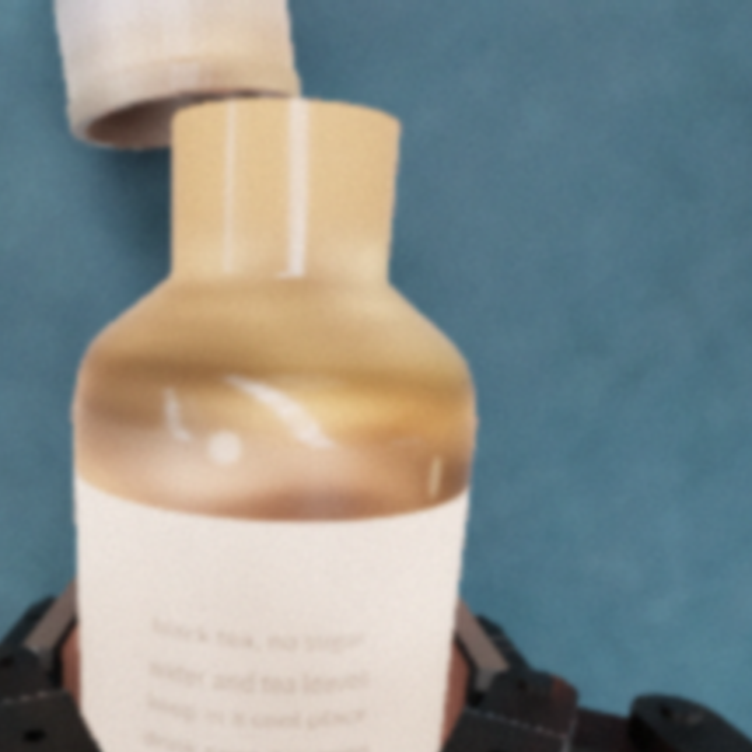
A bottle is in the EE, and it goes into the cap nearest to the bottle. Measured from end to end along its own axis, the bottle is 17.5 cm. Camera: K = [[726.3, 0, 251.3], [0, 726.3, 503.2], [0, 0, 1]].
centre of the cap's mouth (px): (187, 122)
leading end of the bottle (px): (285, 125)
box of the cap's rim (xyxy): [85, 92, 288, 146]
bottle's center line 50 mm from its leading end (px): (271, 448)
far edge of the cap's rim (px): (195, 142)
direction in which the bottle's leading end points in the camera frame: [0.04, -0.95, -0.30]
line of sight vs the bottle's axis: 79.6°
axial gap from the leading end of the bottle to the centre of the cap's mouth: 0.0074 m
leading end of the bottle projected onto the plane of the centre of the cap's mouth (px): (280, 71)

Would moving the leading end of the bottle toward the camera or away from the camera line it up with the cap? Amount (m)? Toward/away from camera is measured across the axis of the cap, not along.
Hard to tell from this view: somewhere between 0.0220 m away and 0.0340 m away. I'd look again from closer, or from another side.

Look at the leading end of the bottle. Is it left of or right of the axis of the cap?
right

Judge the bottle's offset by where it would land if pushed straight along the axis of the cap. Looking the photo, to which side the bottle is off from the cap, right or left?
Right

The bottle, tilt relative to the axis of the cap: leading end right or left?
right

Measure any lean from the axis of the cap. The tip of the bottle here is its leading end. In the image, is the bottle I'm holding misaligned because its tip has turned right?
Yes
